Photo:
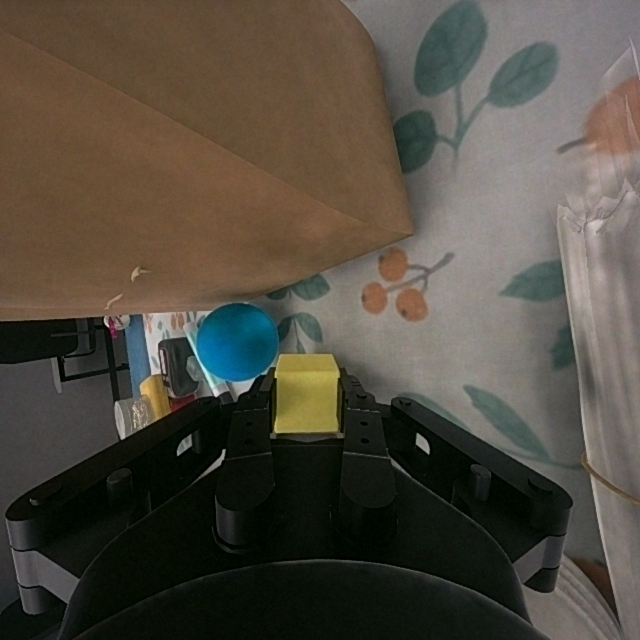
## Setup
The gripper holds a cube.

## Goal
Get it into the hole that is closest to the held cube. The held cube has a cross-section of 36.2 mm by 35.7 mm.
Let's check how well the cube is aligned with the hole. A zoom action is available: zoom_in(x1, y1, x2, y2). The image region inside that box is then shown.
zoom_in(210, 310, 420, 520)
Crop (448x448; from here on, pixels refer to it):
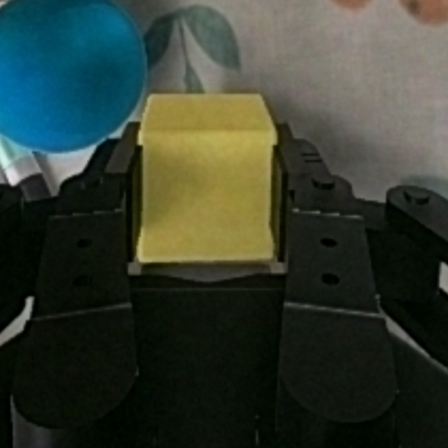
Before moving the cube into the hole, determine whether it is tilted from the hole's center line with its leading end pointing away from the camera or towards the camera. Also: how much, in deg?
0 degrees
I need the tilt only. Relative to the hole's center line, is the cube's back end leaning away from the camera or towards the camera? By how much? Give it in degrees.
0 degrees
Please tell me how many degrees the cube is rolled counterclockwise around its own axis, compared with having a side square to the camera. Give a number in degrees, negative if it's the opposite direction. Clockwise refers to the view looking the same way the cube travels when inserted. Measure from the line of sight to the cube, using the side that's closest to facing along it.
2
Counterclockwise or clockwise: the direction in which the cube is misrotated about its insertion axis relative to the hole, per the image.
counterclockwise
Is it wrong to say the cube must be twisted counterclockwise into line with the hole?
Yes
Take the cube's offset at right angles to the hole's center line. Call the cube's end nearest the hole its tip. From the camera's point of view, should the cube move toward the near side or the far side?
Toward the near side.
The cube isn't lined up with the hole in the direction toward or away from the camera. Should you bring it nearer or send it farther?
Nearer
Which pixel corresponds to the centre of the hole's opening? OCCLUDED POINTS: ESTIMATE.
(205, 306)
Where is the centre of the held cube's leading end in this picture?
(204, 227)
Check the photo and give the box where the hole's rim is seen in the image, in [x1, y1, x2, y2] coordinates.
[119, 263, 287, 364]
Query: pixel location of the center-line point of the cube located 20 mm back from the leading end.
(206, 163)
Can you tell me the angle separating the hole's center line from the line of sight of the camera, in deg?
53
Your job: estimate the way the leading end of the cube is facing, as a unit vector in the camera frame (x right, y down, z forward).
[-0.02, 0.99, 0.14]
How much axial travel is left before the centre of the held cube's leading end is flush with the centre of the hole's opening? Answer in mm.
13.0 mm
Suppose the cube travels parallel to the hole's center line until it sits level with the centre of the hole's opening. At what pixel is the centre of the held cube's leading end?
(204, 267)
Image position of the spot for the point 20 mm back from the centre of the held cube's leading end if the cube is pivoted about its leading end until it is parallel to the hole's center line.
(206, 163)
